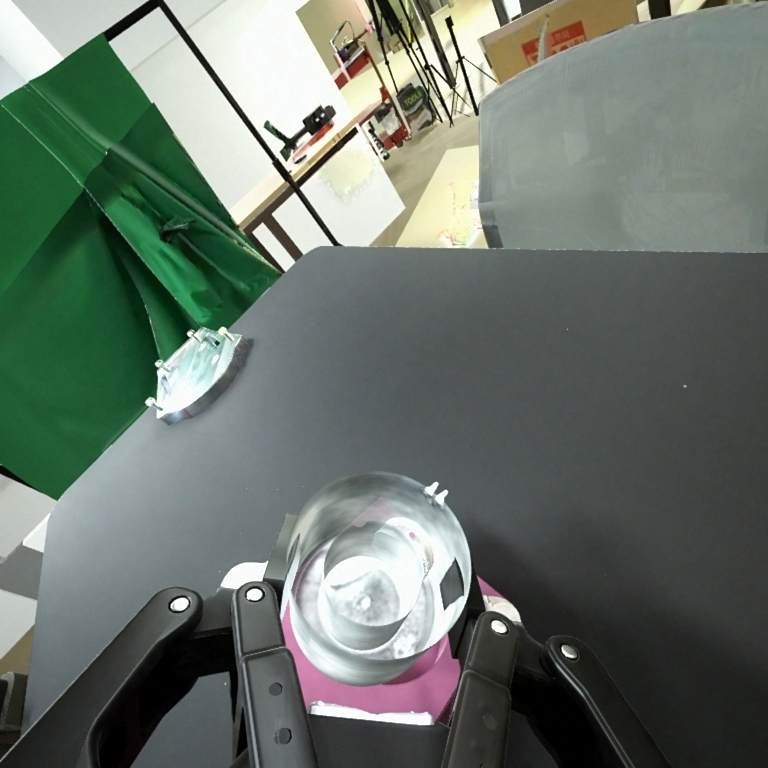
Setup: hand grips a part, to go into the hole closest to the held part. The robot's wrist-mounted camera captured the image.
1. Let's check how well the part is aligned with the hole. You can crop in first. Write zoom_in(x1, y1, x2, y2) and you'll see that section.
zoom_in(140, 448, 460, 768)
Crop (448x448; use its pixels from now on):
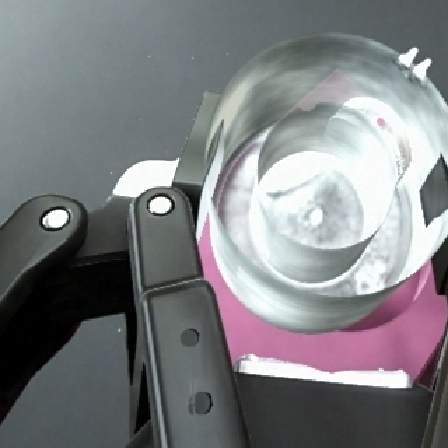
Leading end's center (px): (312, 212)
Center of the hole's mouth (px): (345, 223)
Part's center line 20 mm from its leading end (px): (321, 188)
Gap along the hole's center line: 23.5 mm
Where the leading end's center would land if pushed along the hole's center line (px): (304, 246)
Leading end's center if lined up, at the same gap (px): (356, 190)
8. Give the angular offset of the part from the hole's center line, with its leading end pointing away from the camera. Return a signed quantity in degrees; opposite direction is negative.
6
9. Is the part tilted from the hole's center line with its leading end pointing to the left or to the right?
Left
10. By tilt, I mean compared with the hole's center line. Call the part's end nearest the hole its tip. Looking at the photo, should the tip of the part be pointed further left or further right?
It should be pointed further right.
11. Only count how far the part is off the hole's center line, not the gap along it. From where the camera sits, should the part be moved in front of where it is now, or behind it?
behind
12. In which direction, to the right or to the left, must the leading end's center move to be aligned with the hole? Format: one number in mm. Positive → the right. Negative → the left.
10.6
